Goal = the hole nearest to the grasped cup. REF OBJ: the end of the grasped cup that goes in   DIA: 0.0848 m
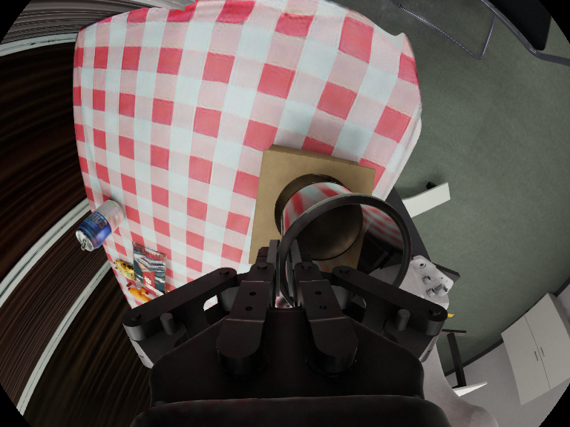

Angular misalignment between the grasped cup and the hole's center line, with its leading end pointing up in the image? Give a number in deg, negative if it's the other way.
+6.5
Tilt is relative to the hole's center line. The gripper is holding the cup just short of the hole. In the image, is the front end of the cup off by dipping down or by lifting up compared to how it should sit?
up
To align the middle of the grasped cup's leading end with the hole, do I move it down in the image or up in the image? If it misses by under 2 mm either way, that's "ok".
Up
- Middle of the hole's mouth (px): [315, 214]
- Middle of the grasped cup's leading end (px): [322, 222]
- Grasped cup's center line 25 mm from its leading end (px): [327, 230]
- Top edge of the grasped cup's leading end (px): [324, 180]
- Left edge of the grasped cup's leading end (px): [280, 222]
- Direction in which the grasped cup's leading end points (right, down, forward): [-0.02, -0.26, 0.97]
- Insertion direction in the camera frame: [-0.04, -0.15, 0.99]
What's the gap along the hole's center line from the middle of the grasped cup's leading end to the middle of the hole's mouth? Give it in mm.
Hard to tell when looking along the axis: roughly 0 to 16 mm. A look from the side would settle it.
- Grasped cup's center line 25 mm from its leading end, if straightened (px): [328, 227]
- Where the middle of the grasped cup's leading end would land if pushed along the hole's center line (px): [320, 220]
